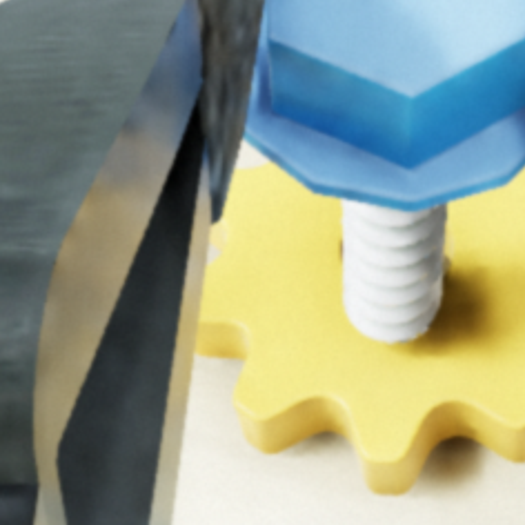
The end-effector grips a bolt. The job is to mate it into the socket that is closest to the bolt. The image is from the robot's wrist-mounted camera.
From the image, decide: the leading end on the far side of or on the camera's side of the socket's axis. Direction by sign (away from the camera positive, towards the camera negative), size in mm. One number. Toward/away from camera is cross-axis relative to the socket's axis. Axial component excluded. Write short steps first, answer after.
Leading end at [392, 300], socket at [396, 246]
Gap along the axis ≈ 1.7 mm
Pushed straight in, it lands at [393, 307]
Its miss has a component of 59.0 px towards the camera
Scale that way ≈ 7.5 px/mm
Offset = 59.0 / 7.5 = 7.9 mm
=> -7.9

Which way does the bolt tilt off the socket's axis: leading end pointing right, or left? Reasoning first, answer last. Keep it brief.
Leading end at [392, 300]
50 mm back along its center line: [399, 31]
If it were straight, that would be at [349, 33]
The difference has a component of 50.5 px right
At about 10.79 px/mm, that's 50.5 / 10.79 = 4.7 mm
Its back end leans asin(4.7 / 50) = 5° that way, so its leading end points left
=> left

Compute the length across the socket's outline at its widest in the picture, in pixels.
114

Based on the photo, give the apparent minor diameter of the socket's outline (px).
98

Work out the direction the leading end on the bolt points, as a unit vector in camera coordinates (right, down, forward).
[0.02, 0.65, 0.76]

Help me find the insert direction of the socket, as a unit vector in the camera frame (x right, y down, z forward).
[0.11, 0.65, 0.75]

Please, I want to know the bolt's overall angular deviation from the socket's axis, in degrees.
5
